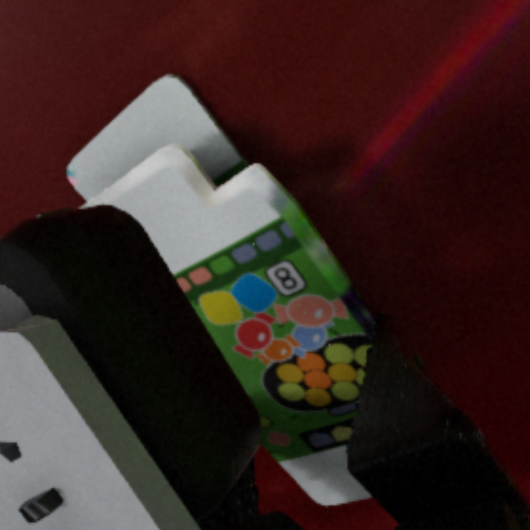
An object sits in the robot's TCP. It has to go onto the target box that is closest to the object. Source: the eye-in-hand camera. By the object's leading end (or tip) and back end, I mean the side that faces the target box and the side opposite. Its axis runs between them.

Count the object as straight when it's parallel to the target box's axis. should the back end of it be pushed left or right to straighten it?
right
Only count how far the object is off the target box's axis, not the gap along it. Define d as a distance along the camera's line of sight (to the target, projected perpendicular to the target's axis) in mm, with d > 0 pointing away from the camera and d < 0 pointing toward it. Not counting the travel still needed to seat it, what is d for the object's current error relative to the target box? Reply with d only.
-1
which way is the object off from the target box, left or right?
right
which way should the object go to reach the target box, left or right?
left
